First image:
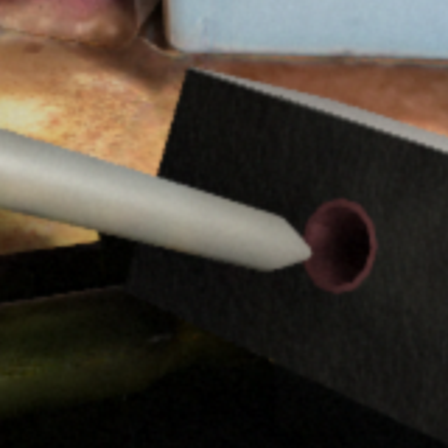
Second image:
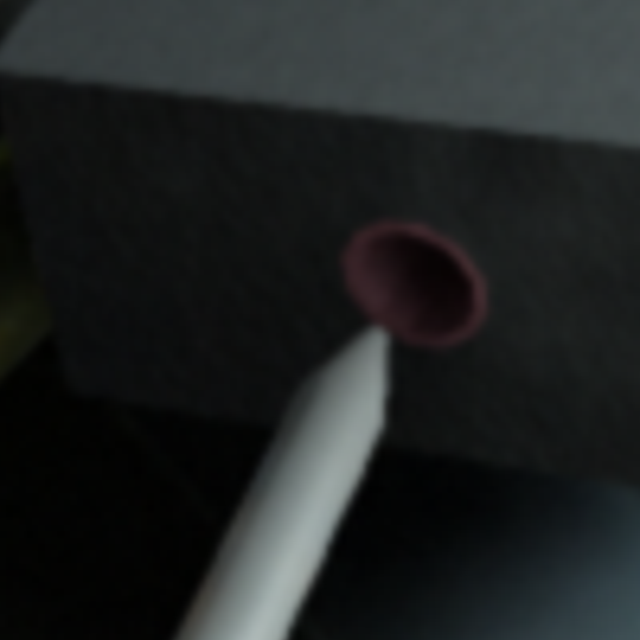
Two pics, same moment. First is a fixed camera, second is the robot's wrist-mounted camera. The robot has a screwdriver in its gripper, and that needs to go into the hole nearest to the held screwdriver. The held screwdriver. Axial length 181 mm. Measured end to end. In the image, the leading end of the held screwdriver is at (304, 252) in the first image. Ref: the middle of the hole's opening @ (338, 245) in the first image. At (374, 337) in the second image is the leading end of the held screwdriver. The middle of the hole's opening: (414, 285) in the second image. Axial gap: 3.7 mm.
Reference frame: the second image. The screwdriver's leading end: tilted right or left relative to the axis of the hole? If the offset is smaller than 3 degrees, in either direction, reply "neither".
left
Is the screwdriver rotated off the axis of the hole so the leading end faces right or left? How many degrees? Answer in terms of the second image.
4 degrees left
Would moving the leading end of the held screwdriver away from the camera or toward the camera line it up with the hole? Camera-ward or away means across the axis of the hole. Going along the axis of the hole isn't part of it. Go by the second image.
toward
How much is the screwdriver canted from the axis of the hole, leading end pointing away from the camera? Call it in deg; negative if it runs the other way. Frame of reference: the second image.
+12
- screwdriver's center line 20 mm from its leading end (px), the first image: (205, 223)
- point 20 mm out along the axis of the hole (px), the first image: (207, 232)
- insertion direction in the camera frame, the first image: [0.57, 0.15, 0.81]
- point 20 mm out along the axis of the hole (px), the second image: (274, 499)
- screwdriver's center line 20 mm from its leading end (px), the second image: (282, 524)
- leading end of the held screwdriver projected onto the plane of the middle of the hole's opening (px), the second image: (399, 299)
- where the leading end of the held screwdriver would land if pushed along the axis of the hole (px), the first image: (326, 254)
